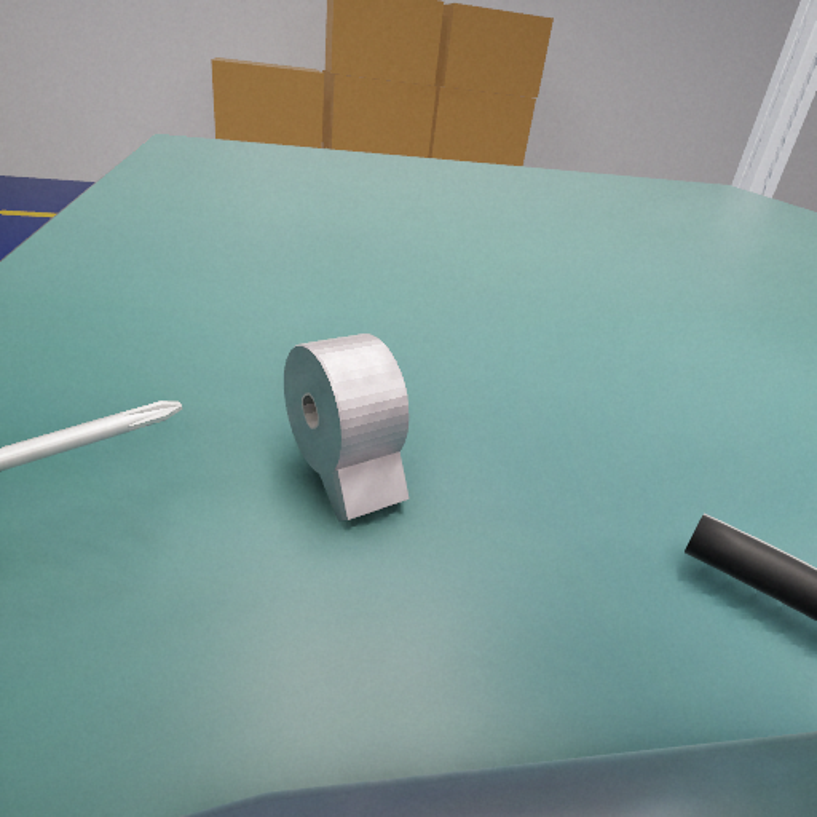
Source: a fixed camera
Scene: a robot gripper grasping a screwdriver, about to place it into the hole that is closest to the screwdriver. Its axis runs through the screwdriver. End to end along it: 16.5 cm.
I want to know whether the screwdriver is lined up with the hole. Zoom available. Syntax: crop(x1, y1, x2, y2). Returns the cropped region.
crop(80, 220, 470, 610)
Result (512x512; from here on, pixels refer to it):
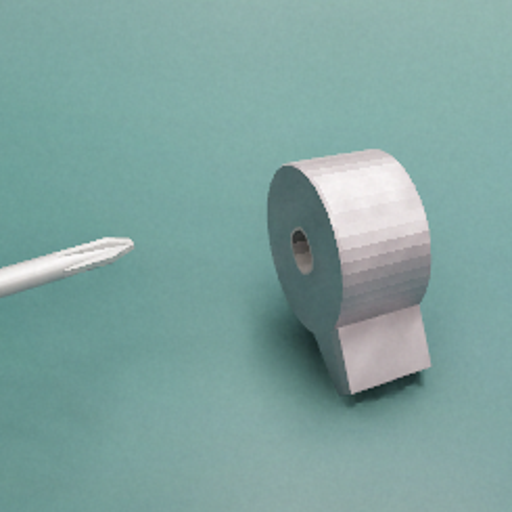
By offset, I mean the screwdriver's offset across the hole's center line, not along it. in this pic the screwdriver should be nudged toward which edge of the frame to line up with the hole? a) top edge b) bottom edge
b
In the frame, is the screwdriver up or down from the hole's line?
It's up from the line in the frame.
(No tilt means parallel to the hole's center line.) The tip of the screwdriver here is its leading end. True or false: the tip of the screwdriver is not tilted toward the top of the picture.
False
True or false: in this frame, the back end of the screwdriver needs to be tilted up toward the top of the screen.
True
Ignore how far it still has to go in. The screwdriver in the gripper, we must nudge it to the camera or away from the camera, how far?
Away from the camera, 6 mm.
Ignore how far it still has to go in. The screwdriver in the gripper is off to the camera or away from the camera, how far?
To the camera, 6 mm.
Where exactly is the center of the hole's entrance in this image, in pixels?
(301, 251)
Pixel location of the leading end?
(132, 243)
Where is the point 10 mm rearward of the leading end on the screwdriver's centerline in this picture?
(67, 263)
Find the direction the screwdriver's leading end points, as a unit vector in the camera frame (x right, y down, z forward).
[0.83, -0.31, 0.46]
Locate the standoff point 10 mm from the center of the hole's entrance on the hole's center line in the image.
(251, 262)
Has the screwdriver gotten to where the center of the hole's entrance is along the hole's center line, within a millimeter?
no
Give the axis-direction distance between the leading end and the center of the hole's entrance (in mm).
30
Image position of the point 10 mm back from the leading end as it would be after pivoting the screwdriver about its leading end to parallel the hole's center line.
(65, 257)
